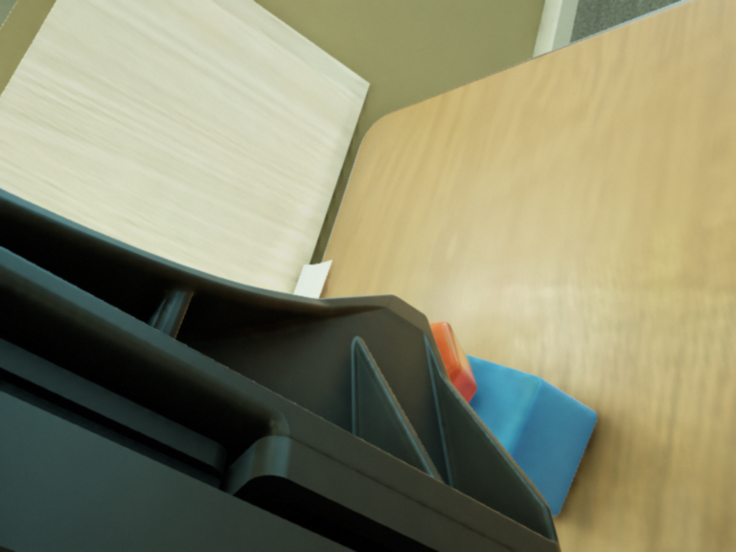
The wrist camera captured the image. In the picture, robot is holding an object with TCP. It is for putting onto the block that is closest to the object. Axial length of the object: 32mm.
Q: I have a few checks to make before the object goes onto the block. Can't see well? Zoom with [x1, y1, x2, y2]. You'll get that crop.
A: [350, 230, 610, 490]
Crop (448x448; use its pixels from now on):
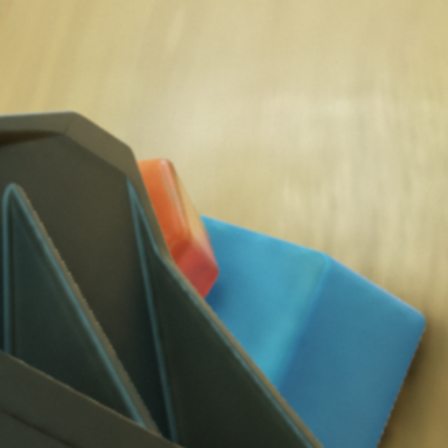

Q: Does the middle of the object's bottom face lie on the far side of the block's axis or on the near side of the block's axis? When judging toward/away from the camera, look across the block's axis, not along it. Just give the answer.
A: far side

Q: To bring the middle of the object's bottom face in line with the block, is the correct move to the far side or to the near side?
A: near side

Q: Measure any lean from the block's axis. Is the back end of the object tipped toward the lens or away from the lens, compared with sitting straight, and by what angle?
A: Away from the lens, 5°

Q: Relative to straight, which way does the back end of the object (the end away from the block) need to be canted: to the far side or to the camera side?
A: Camera side

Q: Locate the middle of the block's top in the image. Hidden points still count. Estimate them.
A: (214, 321)

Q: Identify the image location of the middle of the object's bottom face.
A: (183, 276)

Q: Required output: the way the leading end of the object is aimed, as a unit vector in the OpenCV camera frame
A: [0.75, 0.43, 0.51]

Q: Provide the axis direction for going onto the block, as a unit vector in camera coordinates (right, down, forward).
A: [0.70, 0.43, 0.58]

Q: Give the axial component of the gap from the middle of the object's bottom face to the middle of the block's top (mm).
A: 2

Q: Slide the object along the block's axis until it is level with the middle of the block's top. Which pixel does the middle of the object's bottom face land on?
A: (189, 279)

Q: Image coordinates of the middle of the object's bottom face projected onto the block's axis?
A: (207, 317)
